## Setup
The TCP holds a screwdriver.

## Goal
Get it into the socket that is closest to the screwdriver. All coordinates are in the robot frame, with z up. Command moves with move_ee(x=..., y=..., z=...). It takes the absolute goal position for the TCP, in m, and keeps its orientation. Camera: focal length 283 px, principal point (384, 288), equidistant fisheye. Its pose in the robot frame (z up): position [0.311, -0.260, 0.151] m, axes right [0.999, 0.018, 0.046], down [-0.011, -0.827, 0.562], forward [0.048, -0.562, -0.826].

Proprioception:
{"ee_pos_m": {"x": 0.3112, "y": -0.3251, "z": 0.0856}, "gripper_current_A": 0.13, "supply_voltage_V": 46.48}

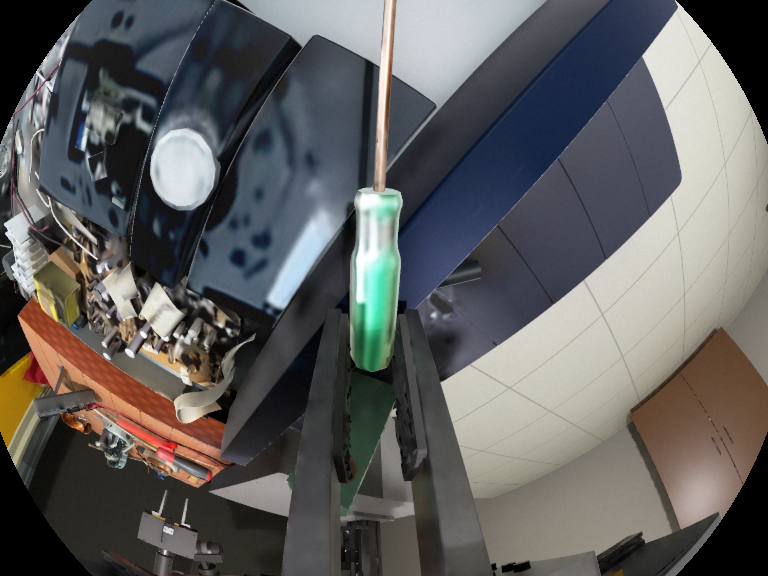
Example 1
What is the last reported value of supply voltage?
46.48 V
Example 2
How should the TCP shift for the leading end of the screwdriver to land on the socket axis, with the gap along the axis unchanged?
move_ee(x=0.3053, y=-0.3243, z=0.0855)
